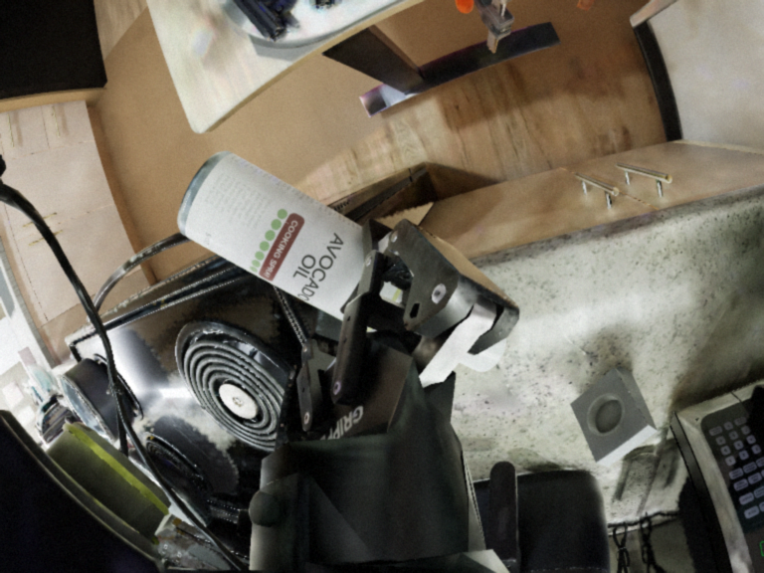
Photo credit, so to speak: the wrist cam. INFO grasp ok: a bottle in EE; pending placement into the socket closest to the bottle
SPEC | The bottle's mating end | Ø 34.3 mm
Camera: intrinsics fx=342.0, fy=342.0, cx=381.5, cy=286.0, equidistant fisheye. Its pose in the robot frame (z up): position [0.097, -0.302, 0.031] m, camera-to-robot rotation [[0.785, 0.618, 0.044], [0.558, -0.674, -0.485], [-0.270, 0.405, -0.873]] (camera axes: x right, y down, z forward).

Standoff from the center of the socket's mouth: 160.9 mm
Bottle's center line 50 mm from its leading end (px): [434, 319]
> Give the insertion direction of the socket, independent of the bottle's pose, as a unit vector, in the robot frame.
[0.95, 0.00, -0.30]
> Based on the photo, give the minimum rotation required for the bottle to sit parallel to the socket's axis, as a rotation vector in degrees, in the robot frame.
[0, 0, 0]
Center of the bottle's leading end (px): [489, 350]
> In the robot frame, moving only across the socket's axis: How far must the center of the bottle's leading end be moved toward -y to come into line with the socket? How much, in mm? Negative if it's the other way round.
-7.7
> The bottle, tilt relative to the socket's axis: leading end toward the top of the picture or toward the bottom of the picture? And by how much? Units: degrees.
Up, 0.2°
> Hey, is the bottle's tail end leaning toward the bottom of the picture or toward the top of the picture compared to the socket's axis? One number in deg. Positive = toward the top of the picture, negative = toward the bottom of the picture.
-0.2
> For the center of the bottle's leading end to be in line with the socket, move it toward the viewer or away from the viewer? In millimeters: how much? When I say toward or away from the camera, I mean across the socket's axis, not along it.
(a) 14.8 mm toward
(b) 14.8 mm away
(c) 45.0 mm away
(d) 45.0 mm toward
a
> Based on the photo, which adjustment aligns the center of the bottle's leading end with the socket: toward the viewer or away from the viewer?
Toward
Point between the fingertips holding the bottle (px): [354, 263]
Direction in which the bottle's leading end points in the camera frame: [0.83, 0.47, 0.30]
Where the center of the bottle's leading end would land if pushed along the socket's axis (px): [594, 408]
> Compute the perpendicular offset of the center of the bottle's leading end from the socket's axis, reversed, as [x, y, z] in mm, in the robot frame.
[3.8, 7.7, 12.1]
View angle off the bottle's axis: 51.8°
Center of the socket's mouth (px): [605, 414]
